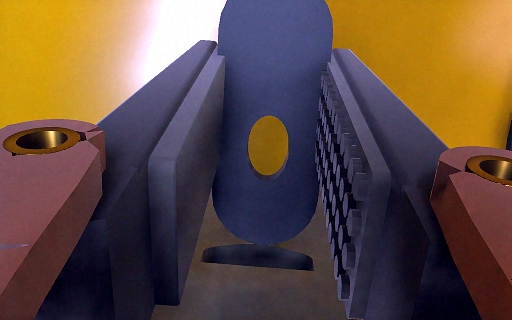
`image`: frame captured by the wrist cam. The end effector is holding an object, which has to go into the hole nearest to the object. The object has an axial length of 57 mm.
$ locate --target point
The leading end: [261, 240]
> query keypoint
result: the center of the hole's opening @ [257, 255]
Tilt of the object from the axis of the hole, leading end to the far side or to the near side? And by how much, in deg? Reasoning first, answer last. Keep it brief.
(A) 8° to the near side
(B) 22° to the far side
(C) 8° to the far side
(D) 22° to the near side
If it were straight, the object would be seen about 62° from end-on
It's seen about 70° from end-on
Its tail end leans 70 - 62 = 8° to the far side, so its leading end points to the near side
So: A
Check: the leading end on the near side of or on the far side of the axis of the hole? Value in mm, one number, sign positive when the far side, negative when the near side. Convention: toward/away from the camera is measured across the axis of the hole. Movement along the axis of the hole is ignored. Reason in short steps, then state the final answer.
Leading end at [261, 240], hole at [257, 255]
Gap along the axis ≈ 9.1 mm
Pushed straight in, it lands at [259, 275]
Its miss has a component of 20.3 px to the near side
Scale that way ≈ 2.17 px/mm
Offset = 20.3 / 2.17 = 9.4 mm
So: -9.4
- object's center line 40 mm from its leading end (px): [274, 60]
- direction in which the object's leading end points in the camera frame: [-0.06, 0.98, 0.18]
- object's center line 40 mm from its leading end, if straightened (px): [274, 61]
